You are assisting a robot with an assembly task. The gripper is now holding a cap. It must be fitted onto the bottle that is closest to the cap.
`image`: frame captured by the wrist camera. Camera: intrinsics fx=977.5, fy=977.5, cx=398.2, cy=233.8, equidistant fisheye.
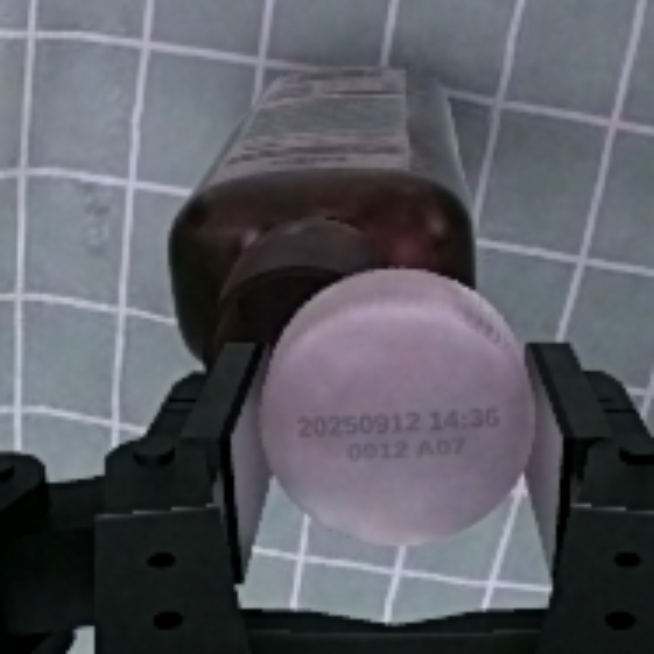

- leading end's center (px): (397, 391)
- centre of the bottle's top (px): (303, 360)
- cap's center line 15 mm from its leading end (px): (397, 431)
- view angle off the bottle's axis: 28°
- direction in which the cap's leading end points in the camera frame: [0.00, -0.24, 0.97]
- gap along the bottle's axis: 7 mm
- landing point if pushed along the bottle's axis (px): (397, 370)
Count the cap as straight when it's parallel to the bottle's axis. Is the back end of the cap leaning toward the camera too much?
Yes
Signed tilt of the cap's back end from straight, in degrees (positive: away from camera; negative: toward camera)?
-6°
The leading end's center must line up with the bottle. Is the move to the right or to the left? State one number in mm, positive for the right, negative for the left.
-16
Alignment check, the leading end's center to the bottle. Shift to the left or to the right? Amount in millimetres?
left, 16 mm
